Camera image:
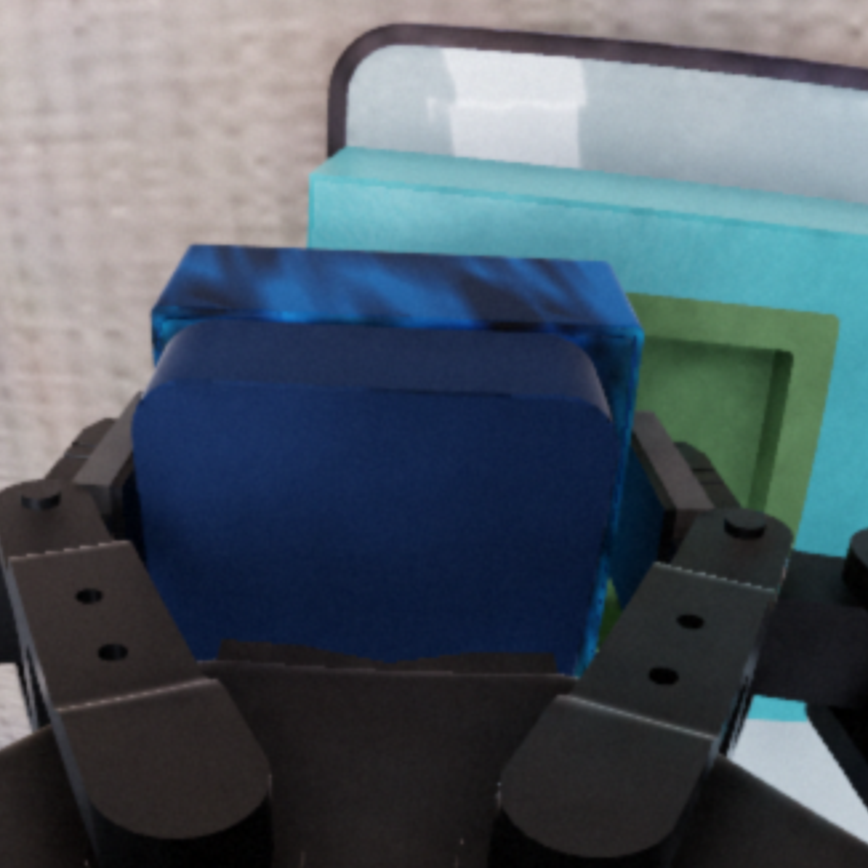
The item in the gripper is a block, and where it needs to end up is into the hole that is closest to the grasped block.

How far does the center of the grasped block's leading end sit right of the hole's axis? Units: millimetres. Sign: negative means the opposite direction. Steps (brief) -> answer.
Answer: Leading end at (398, 434), hole at (584, 503)
Gap along the axis ≈ 17.7 mm
Pushed straight in, it lands at (415, 391)
Its miss has a component of 186.7 px left
Scale that way ≈ 5.47 px/mm
Offset = 186.7 / 5.47 = 34.1 mm
Answer: -34.1
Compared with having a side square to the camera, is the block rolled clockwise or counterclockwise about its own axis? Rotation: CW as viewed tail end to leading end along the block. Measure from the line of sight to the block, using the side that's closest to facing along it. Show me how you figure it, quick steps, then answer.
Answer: Across its leading end, its midline runs from (195, 422) to (599, 442)
Square to the camera, that would run from (196, 427) to (600, 437)
So it's rolled about 2° clockwise
Answer: clockwise
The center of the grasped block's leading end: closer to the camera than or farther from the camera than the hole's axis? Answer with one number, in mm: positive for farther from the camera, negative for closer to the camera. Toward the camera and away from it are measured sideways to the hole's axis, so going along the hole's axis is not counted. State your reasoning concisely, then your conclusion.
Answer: Leading end at (398, 434), hole at (584, 503)
Gap along the axis ≈ 17.7 mm
Pushed straight in, it lands at (415, 391)
Its miss has a component of 80.9 px closer to the camera
Scale that way ≈ 4.85 px/mm
Offset = 80.9 / 4.85 = 16.7 mm
Answer: -16.7
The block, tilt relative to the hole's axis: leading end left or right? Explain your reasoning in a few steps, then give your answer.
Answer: Leading end at (398, 434)
30 mm back along its center line: (395, 548)
If it were straight, that would be at (358, 530)
The difference has a component of 38.1 px right
At about 7.25 px/mm, that's 38.1 / 7.25 = 5.3 mm
Its tail end leans asin(5.3 / 30) = 10° that way, so its leading end points left
Answer: left
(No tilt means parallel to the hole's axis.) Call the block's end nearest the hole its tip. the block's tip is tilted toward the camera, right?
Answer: yes
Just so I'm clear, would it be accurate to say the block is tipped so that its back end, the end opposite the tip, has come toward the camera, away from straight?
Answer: No
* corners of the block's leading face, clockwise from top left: (186, 239), (627, 261), (570, 590), (204, 572)
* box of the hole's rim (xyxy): [384, 307, 808, 662]
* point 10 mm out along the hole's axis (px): (583, 531)
